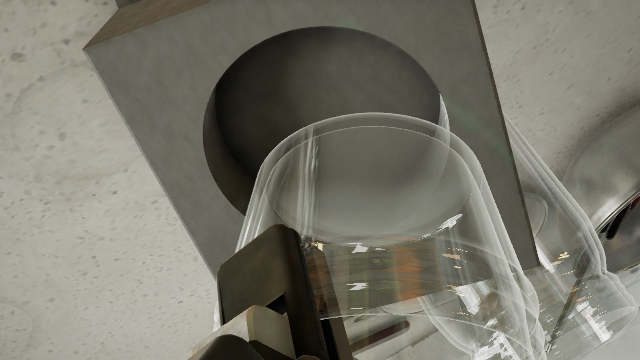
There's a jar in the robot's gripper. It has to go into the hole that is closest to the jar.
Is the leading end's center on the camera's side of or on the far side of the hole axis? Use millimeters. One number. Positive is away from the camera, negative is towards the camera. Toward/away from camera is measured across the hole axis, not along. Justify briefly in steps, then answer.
Leading end at (367, 183), hole at (325, 145)
Gap along the axis ≈ 14.7 mm
Pushed straight in, it lands at (366, 159)
Its miss has a component of 14.0 px away from the camera
Scale that way ≈ 2.69 px/mm
Offset = 14.0 / 2.69 = 5.2 mm
So: +5.2
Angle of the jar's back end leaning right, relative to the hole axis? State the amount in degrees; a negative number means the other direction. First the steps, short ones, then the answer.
Leading end at (367, 183)
50 mm back along its center line: (375, 335)
If it were straight, that would be at (374, 292)
The difference has a component of 2.3 px right
At about 3.97 px/mm, that's 2.3 / 3.97 = 0.6 mm
Its back end leans asin(0.6 / 50) = 1° that way, so its leading end points left
So: +1
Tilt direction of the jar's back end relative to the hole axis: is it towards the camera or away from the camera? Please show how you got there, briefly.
Leading end at (367, 183)
50 mm back along its center line: (375, 335)
If it were straight, that would be at (374, 292)
The difference has a component of 51.5 px away from the camera
At about 2.95 px/mm, that's 51.5 / 2.95 = 17.5 mm
Its back end leans asin(17.5 / 50) = 20° that way, so its leading end points towards the camera
So: away
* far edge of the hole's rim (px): (328, 244)
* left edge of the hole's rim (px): (203, 147)
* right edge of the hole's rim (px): (449, 144)
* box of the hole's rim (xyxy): [202, 27, 449, 243]
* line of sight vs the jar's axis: 53°
